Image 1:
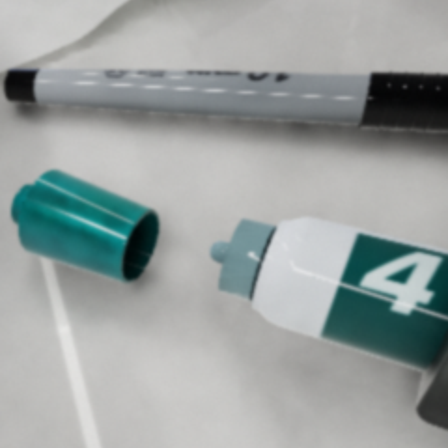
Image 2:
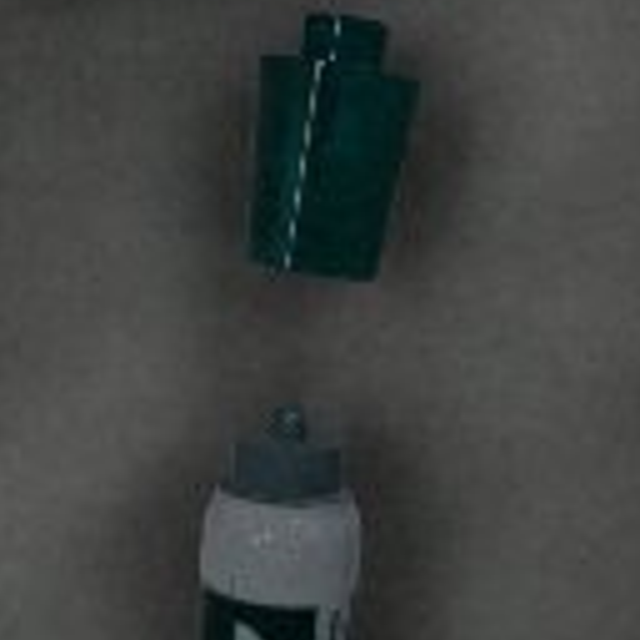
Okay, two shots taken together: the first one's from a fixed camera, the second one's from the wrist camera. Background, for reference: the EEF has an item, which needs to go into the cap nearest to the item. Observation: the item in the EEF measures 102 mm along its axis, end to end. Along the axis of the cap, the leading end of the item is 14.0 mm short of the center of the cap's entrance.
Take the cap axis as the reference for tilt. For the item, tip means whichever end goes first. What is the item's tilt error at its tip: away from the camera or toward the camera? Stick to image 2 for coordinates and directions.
The tip is off by 2° toward the camera.
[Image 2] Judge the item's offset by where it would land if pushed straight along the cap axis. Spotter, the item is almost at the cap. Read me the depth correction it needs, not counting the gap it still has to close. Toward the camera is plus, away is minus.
-7.0 mm
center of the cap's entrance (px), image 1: [140, 247]
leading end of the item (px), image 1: [210, 249]
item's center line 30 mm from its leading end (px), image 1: [413, 305]
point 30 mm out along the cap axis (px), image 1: [303, 306]
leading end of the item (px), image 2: [290, 403]
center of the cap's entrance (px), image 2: [310, 269]
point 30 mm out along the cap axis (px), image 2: [268, 529]
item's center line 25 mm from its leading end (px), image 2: [275, 623]
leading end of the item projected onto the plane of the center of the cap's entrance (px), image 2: [311, 274]
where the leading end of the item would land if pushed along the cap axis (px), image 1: [136, 223]
